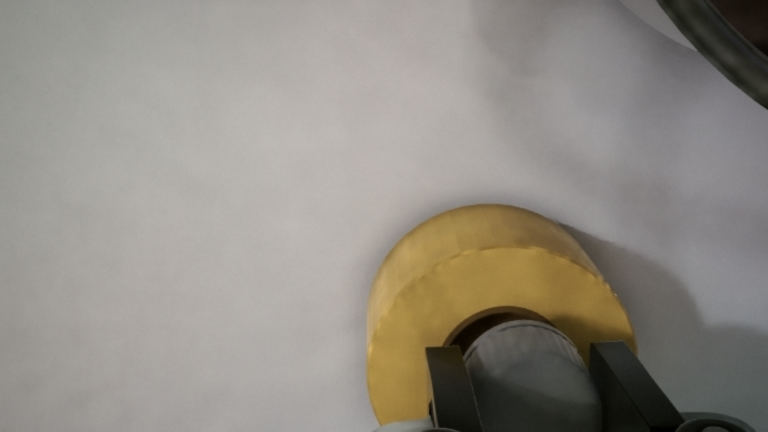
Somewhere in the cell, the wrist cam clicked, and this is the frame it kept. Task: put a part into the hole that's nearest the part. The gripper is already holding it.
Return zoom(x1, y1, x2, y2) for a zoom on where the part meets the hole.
zoom(400, 172, 660, 432)
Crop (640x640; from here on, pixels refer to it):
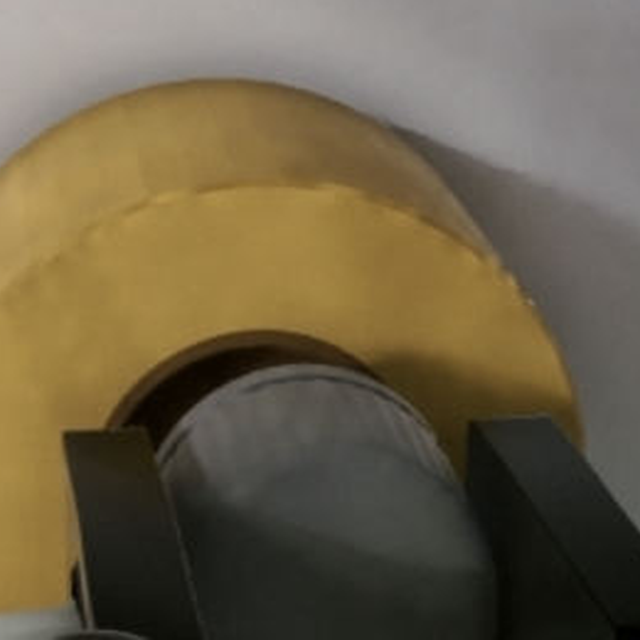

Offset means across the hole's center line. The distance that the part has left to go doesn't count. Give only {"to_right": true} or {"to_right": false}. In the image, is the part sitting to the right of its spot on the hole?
{"to_right": true}

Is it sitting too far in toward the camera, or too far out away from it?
Too far in toward the camera

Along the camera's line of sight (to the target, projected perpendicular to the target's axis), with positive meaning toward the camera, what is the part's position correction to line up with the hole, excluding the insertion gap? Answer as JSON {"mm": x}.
{"mm": -4.7}

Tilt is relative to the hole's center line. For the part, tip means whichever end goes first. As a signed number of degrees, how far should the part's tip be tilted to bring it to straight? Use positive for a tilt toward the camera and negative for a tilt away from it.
+4°

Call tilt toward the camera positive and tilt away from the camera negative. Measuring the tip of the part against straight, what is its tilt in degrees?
-4°

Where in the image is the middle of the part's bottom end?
(296, 527)

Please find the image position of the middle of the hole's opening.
(252, 497)

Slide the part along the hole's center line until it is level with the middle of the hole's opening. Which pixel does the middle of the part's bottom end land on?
(267, 445)

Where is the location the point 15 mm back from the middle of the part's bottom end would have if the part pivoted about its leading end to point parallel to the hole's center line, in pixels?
(329, 622)

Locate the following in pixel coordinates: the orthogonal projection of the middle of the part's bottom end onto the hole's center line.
(280, 582)
